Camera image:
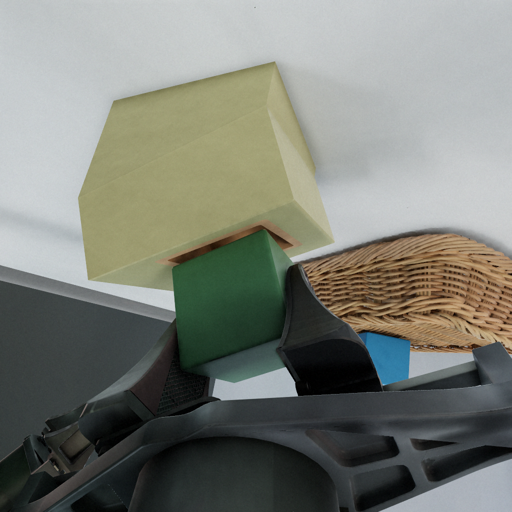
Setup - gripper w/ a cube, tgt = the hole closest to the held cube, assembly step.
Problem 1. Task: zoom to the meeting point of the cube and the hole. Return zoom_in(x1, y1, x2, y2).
zoom_in(90, 170, 340, 420)
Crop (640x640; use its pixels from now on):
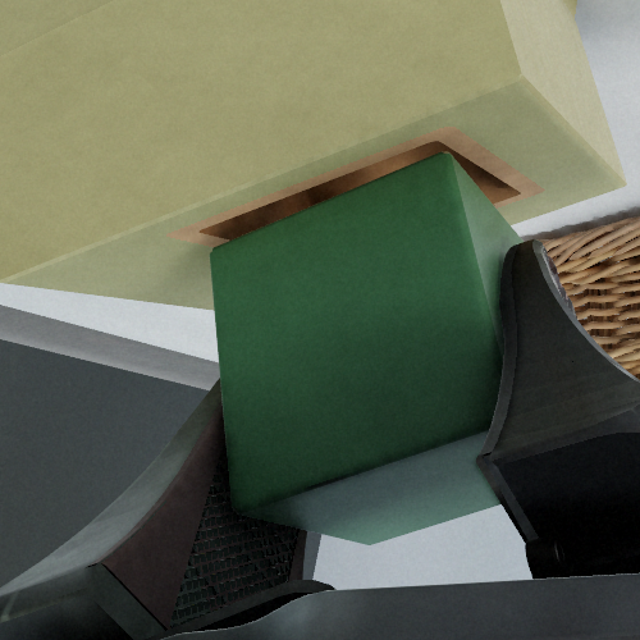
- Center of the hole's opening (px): [371, 211]
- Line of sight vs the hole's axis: 73°
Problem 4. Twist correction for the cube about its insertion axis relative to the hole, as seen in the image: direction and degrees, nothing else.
counterclockwise 3°
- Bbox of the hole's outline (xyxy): [196, 139, 522, 263]
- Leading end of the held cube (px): [381, 248]
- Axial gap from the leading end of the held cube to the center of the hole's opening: 8.8 mm
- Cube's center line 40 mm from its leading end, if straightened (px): [429, 447]
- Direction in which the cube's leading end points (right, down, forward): [-0.20, -0.84, 0.49]
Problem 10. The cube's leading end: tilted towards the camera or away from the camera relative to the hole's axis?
Away
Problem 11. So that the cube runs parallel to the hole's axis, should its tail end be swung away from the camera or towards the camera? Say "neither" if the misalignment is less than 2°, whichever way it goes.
Away
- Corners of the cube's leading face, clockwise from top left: [205, 247], [447, 144], [533, 250], [331, 327]
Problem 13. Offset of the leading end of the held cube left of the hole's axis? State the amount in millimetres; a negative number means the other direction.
-0.2
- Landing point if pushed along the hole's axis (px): [371, 207]
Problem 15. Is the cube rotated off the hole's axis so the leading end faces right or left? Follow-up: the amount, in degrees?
Right, 1°
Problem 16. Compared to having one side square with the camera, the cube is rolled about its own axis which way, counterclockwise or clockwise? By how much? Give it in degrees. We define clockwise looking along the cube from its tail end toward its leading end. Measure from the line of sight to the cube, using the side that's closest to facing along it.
Counterclockwise, 20°
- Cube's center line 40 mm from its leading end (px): [422, 439]
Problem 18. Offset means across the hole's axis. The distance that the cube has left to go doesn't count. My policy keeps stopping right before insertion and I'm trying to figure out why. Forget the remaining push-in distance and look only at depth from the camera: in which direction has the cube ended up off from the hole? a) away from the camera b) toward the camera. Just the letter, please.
b
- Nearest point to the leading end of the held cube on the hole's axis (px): [381, 251]
